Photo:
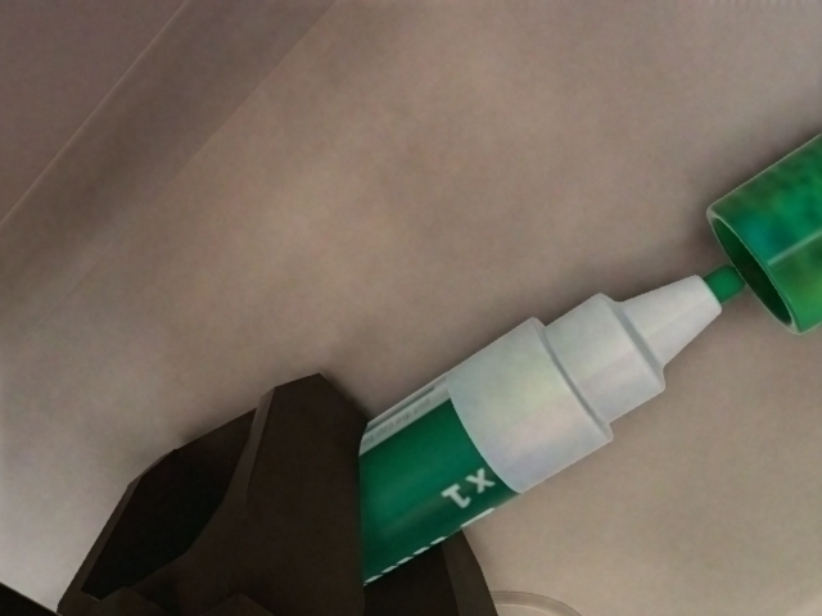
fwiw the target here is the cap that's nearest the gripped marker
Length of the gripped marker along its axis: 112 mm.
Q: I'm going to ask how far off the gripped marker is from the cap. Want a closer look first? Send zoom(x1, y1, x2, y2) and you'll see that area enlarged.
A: zoom(482, 110, 822, 450)
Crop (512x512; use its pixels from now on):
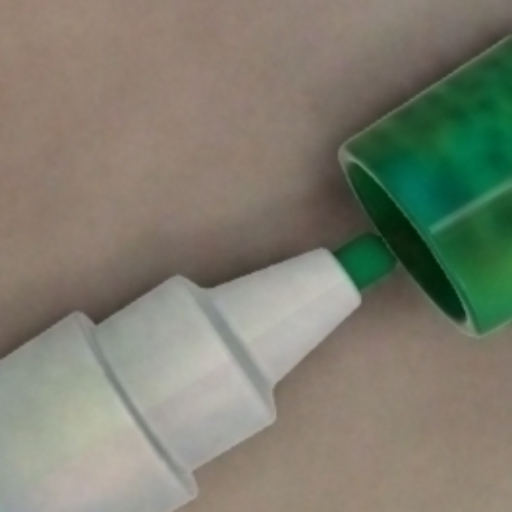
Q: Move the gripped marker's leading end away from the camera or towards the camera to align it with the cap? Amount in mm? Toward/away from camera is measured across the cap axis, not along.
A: towards, 2.2 mm
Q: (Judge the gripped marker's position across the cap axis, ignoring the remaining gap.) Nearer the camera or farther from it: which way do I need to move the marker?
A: Nearer the camera.
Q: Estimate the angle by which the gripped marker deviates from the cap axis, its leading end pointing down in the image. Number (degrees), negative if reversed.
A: -1
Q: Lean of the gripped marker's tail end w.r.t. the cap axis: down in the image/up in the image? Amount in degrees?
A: down, 1 degree
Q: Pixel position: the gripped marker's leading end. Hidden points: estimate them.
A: [385, 247]
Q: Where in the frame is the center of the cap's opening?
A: [403, 242]
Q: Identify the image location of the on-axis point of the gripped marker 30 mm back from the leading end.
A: [53, 452]
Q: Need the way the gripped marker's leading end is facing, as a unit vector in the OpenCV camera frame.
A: [0.80, -0.55, -0.23]
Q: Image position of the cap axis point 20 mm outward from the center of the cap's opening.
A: [167, 384]
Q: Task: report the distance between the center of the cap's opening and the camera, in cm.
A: 8.9 cm
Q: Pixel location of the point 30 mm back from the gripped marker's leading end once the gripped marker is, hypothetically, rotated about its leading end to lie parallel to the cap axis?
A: [52, 449]
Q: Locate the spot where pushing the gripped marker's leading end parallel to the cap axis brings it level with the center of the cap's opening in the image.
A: [397, 240]
